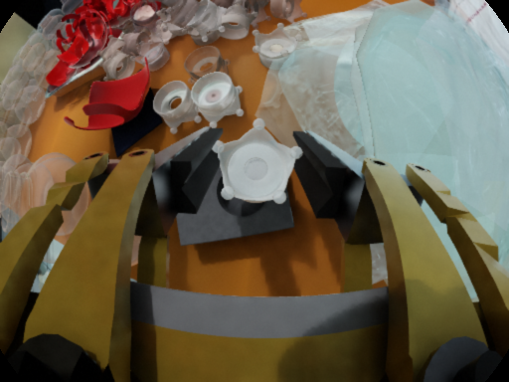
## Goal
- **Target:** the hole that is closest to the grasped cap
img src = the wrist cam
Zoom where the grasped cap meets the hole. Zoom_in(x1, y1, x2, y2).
zoom_in(170, 120, 300, 250)
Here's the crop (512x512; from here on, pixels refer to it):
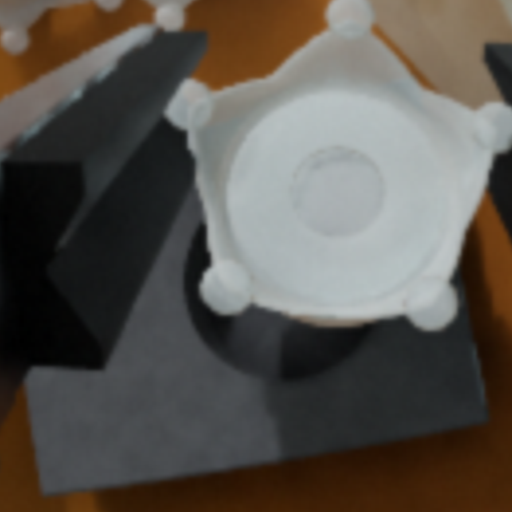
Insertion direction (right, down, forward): [0.16, 0.14, 0.98]
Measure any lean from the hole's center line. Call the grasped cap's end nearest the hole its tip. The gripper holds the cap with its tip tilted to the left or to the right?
The tip is tilted to the left.
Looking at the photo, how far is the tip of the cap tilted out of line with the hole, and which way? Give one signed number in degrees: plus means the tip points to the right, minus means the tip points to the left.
-10°
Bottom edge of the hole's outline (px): (281, 381)
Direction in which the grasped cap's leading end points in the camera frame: [-0.01, 0.21, 0.98]
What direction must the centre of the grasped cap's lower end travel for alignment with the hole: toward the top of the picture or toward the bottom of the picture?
Down
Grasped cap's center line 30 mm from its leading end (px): (339, 158)
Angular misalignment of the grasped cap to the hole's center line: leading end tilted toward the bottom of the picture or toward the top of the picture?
Down
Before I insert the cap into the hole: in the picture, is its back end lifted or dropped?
Lifted
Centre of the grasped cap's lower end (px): (336, 217)
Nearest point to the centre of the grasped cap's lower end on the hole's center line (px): (268, 267)
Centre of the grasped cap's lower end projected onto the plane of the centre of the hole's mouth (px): (345, 229)
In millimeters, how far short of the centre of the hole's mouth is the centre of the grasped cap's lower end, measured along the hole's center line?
Unclear at this size: roughly 4 to 20 mm. A closer look would help.
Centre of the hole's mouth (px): (281, 276)
